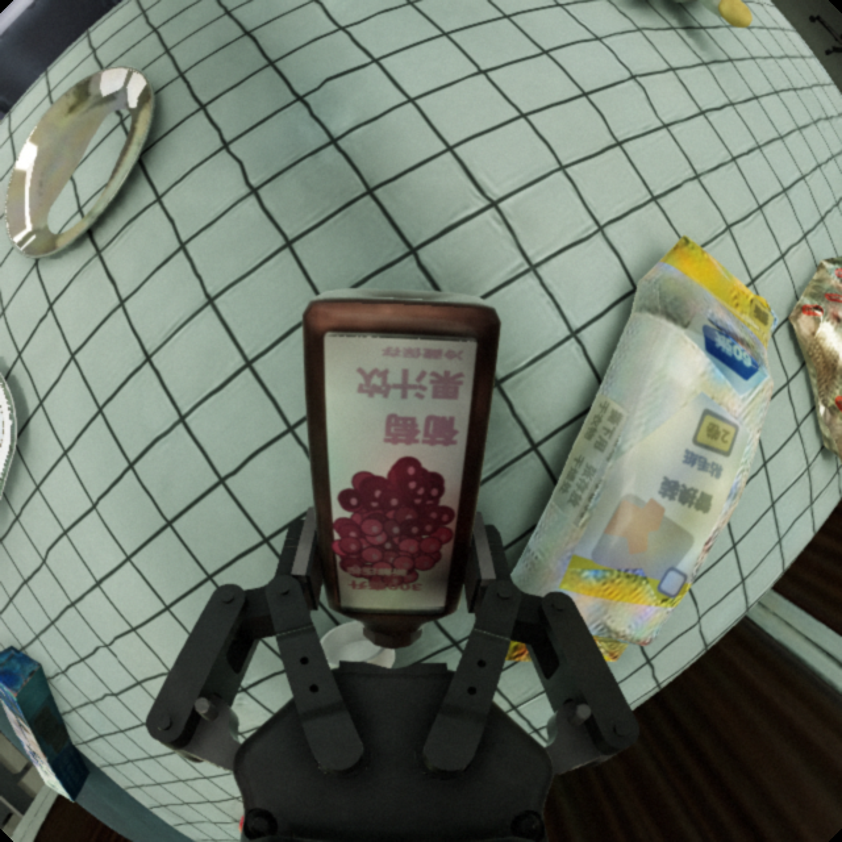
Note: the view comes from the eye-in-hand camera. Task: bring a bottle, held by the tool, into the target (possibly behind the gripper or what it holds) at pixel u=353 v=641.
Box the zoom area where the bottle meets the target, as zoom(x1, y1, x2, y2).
zoom(230, 420, 570, 760)
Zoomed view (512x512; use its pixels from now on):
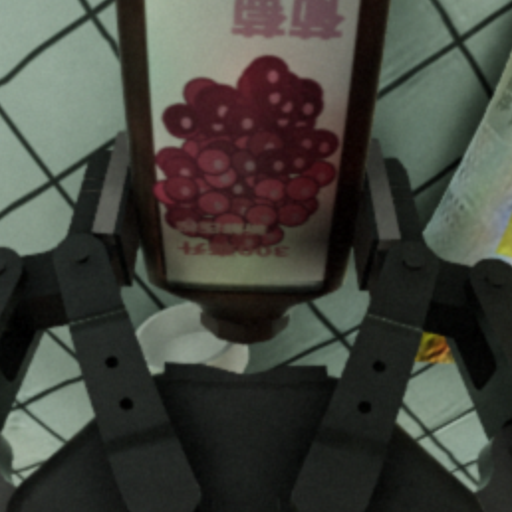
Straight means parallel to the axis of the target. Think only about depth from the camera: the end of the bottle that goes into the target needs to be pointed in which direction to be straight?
Toward the camera
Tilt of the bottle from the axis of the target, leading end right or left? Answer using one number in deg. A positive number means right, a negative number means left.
-8
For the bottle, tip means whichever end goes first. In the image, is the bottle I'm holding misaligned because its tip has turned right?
No
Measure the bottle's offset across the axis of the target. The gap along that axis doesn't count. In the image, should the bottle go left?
Yes
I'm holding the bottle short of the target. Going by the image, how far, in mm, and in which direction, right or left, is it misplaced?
21.6 mm, right
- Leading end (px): [244, 306]
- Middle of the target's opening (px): [185, 333]
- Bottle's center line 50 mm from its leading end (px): [246, 197]
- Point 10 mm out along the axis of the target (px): [177, 311]
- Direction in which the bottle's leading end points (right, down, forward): [-0.05, 0.91, 0.41]
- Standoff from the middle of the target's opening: 6.3 mm
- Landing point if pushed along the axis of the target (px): [248, 320]
